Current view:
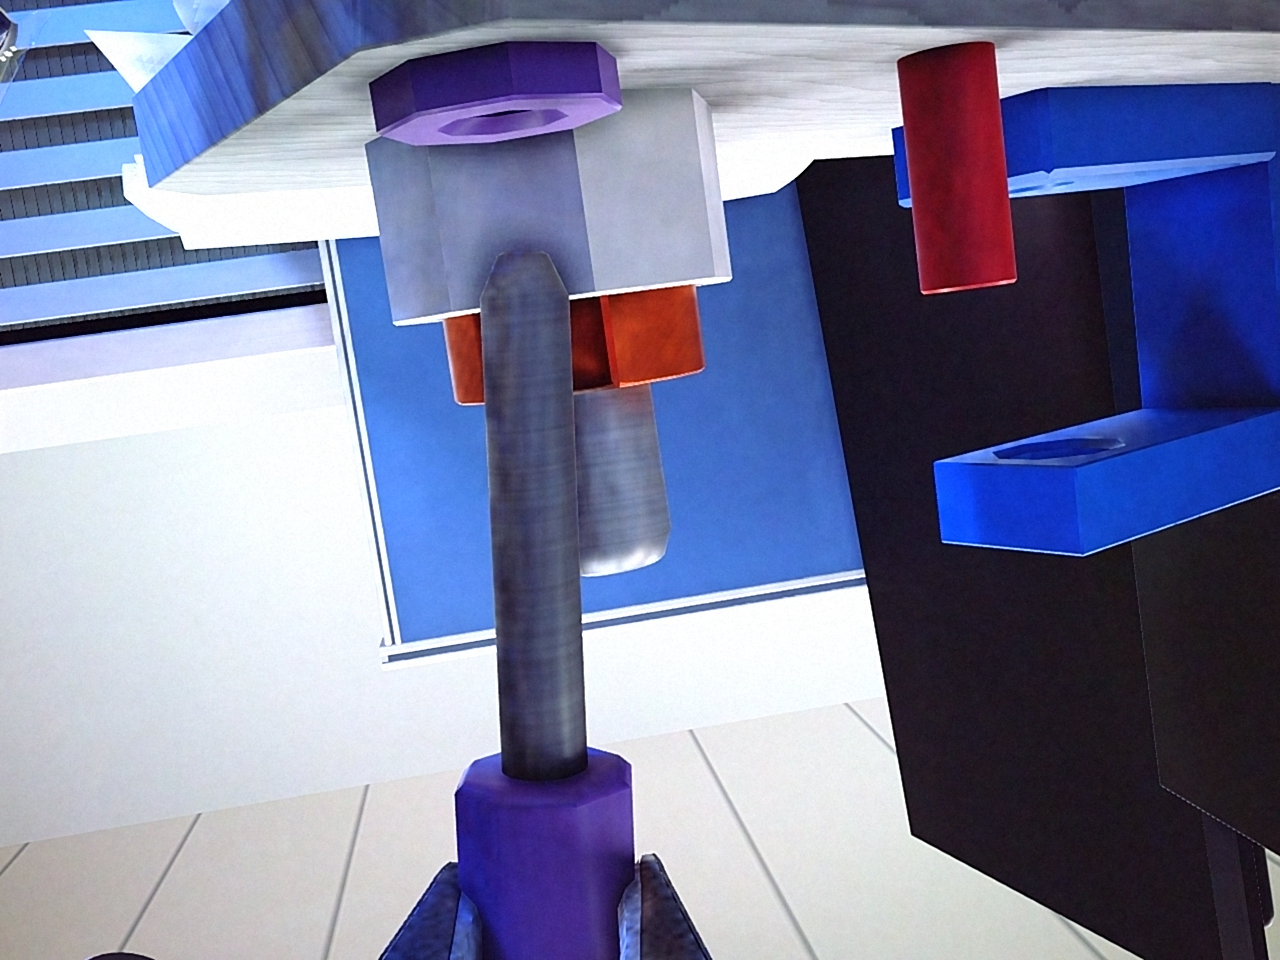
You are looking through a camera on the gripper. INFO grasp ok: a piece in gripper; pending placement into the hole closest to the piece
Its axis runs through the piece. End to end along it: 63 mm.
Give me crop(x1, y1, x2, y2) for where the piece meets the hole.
crop(120, 80, 780, 740)
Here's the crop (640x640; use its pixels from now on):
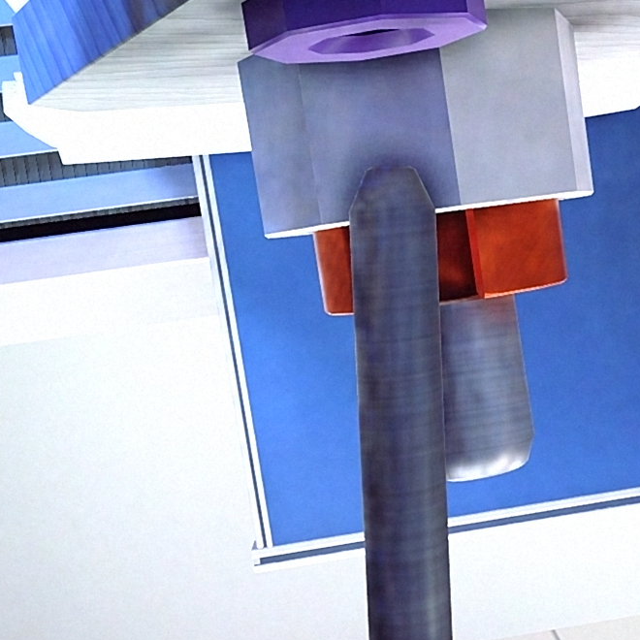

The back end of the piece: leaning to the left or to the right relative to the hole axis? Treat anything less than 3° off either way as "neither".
left

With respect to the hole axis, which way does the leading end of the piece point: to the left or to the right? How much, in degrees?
right, 5.9°

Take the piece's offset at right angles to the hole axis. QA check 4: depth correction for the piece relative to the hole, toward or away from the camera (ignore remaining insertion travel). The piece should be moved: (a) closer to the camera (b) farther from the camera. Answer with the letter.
b

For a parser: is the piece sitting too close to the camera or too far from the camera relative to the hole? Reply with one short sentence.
It is too close to the camera.

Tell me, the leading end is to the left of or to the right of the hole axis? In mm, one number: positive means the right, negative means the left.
0

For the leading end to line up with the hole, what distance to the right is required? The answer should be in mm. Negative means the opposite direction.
0

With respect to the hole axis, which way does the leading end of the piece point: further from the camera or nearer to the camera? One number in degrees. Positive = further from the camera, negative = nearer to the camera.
1.8
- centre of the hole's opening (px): [370, 41]
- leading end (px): [390, 167]
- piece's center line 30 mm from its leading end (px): [406, 533]
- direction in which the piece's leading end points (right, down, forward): [-0.04, -1.00, -0.09]
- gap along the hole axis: 10 mm
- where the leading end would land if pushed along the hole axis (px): [371, 37]
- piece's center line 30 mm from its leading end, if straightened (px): [442, 527]
